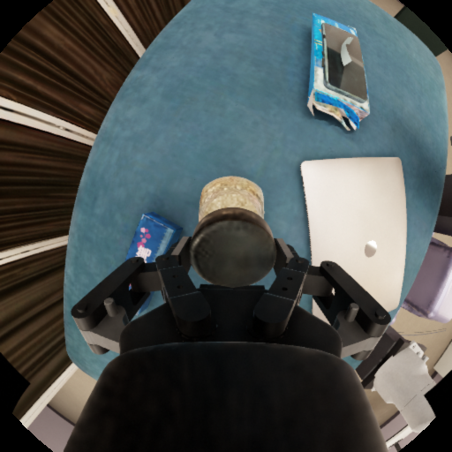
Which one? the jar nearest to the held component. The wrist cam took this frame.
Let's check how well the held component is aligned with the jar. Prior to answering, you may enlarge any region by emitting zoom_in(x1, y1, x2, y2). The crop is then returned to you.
zoom_in(170, 160, 330, 320)
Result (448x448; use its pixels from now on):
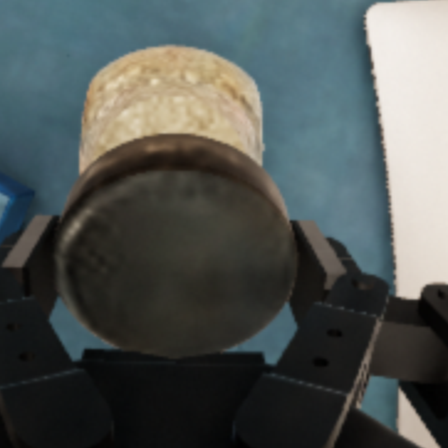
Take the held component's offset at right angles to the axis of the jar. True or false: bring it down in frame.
False
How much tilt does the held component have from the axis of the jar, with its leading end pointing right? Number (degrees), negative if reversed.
+0.1
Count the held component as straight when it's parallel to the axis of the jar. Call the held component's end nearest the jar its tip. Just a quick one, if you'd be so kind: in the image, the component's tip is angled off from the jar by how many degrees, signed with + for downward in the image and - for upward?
-22.7°
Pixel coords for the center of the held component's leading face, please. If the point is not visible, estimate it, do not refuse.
[174, 236]
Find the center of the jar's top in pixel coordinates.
[169, 175]
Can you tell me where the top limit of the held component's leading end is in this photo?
[174, 132]
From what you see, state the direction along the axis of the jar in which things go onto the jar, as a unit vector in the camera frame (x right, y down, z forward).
[0.04, -0.13, 0.99]
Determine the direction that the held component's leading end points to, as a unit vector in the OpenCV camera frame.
[0.04, -0.50, 0.86]
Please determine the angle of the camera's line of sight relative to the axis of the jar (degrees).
6.5°
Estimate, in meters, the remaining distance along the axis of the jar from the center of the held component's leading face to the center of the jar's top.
Can't tell exactly from nearly end-on: about 0.022 to 0.042 m. A look from the side would settle it.
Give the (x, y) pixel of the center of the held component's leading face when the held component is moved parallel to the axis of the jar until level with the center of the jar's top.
[175, 215]
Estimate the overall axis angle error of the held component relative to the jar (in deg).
22.7°
